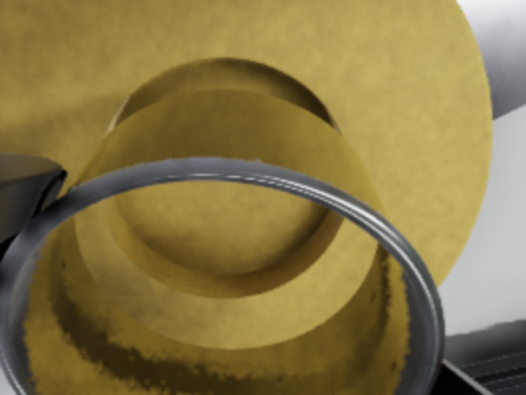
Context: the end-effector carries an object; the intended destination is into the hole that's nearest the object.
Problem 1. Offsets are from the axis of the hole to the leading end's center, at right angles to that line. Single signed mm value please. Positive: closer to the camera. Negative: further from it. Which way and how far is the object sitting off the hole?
-1
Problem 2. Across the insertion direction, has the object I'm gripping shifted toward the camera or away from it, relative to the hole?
It has shifted away from the camera.
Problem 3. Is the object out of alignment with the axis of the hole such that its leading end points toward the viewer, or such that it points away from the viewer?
Toward
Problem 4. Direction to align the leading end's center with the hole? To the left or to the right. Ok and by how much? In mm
1 mm left
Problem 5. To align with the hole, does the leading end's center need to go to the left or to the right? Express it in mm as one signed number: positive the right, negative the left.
-1
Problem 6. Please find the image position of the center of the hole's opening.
(223, 192)
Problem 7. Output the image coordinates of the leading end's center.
(225, 241)
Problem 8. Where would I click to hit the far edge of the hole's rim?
(221, 298)
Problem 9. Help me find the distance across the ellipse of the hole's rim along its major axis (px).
255
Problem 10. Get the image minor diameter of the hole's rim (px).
239
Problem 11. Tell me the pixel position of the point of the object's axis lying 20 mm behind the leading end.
(219, 302)
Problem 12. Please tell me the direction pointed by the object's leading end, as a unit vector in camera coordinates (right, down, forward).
[0.05, -0.57, 0.82]
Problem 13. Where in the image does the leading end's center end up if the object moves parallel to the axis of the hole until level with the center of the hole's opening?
(226, 195)
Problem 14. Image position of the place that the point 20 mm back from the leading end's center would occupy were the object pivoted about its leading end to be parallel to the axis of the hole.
(224, 291)
